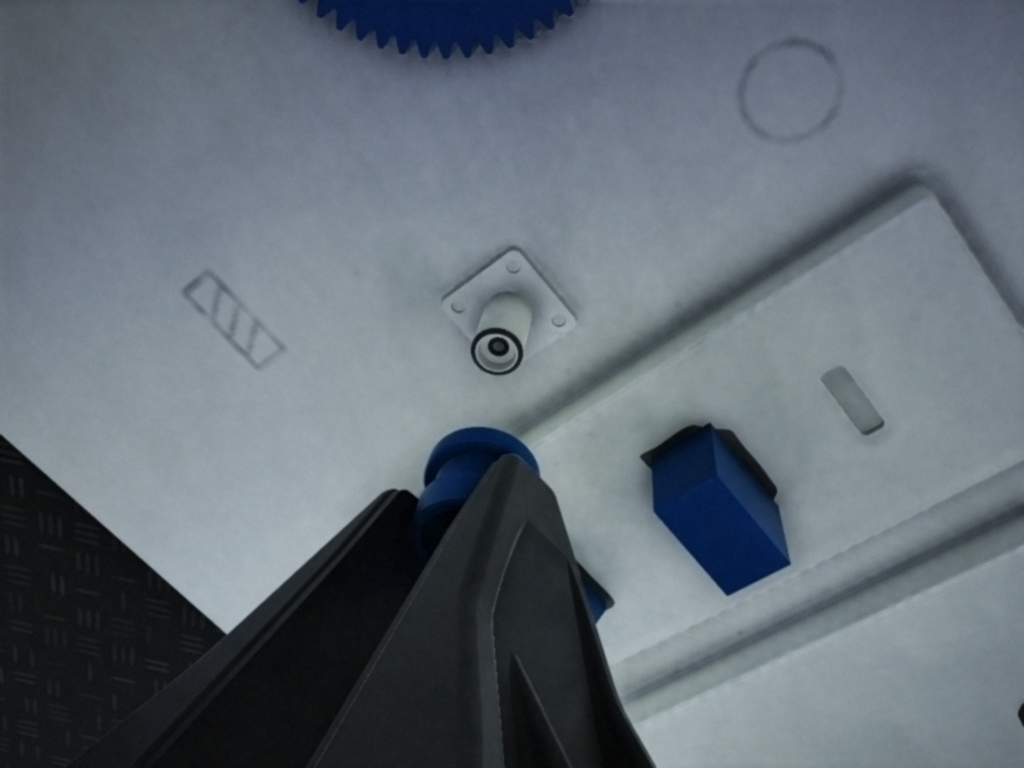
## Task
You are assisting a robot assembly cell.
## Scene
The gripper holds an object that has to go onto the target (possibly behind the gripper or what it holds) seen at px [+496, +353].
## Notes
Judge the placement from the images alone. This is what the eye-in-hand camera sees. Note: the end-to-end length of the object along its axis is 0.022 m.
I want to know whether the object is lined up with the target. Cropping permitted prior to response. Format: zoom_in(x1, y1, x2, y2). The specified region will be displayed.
zoom_in(300, 260, 610, 570)
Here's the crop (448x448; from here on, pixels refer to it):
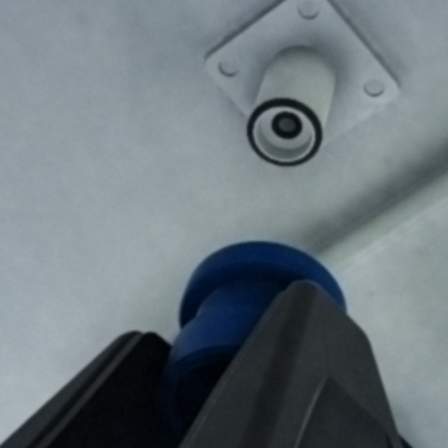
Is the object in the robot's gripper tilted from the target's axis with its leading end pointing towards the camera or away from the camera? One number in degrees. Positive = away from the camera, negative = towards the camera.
-1
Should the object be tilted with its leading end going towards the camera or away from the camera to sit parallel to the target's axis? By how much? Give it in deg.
away, 1 degree
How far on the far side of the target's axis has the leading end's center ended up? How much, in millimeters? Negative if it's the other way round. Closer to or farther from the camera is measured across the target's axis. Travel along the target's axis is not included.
-2
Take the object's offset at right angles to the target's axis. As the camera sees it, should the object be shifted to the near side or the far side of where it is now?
the far side
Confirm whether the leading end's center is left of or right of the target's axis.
right
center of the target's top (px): (284, 134)
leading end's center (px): (265, 308)
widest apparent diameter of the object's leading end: 165 px
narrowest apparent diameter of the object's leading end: 134 px
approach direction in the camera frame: [0.12, -0.48, 0.87]
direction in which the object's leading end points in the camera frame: [0.13, -0.49, 0.86]
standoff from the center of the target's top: 35 mm
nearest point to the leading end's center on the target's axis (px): (230, 313)
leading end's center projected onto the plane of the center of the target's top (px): (312, 129)
